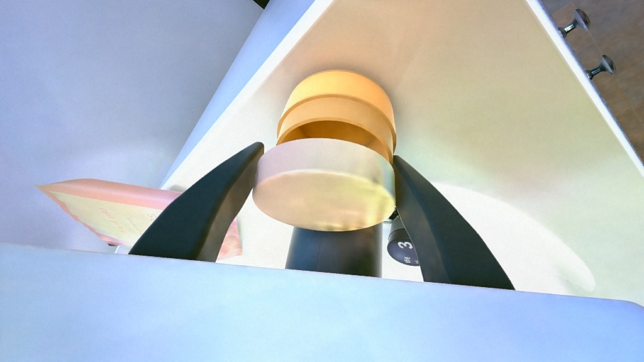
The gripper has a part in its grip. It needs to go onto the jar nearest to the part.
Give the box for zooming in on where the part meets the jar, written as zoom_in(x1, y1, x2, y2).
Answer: zoom_in(250, 50, 450, 250)
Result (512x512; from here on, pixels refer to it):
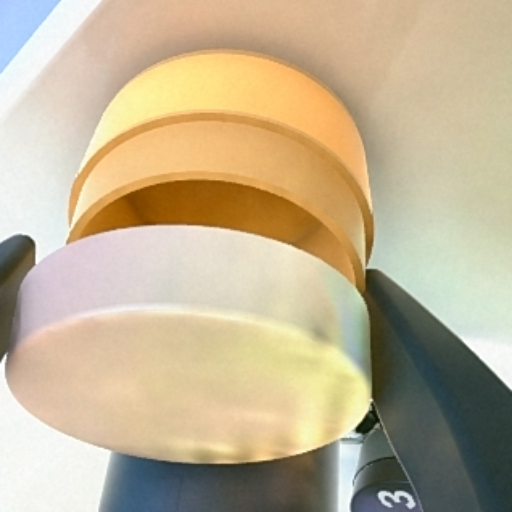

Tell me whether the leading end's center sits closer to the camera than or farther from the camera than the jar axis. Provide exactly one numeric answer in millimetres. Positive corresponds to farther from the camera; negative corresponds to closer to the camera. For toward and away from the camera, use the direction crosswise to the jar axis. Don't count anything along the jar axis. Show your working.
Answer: Leading end at (191, 326), jar at (211, 288)
Gap along the axis ≈ 11.7 mm
Pushed straight on, it lands at (198, 284)
Its miss has a component of 1.6 px closer to the camera
Scale that way ≈ 3.07 px/mm
Offset = 1.6 / 3.07 = 0.5 mm
So: -0.5

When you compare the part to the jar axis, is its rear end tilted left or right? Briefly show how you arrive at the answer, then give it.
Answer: Leading end at (191, 326)
10 mm back along its center line: (188, 369)
If it were straight, that would be at (186, 364)
The difference has a component of 3.2 px right
At about 4.96 px/mm, that's 3.2 / 4.96 = 0.6 mm
Its rear end leans asin(0.6 / 10) = 3° that way, so its leading end points left
So: right

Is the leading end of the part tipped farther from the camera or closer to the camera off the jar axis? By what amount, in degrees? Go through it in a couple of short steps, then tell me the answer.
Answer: If it were straight, the part would be seen about 51° from end-on
It's seen about 61° from end-on
Its rear end leans 61 - 51 = 10° farther from the camera, so its leading end points closer to the camera
So: closer, 10 degrees

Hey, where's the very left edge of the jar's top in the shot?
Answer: (61, 266)

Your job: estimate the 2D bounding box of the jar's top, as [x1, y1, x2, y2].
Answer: [62, 171, 365, 377]

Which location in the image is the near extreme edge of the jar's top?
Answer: (229, 172)

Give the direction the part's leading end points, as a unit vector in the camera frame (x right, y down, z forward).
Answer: [0.07, -0.88, 0.47]

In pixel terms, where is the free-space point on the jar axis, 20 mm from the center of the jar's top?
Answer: (201, 361)

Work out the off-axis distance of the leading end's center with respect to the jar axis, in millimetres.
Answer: 3.0 mm
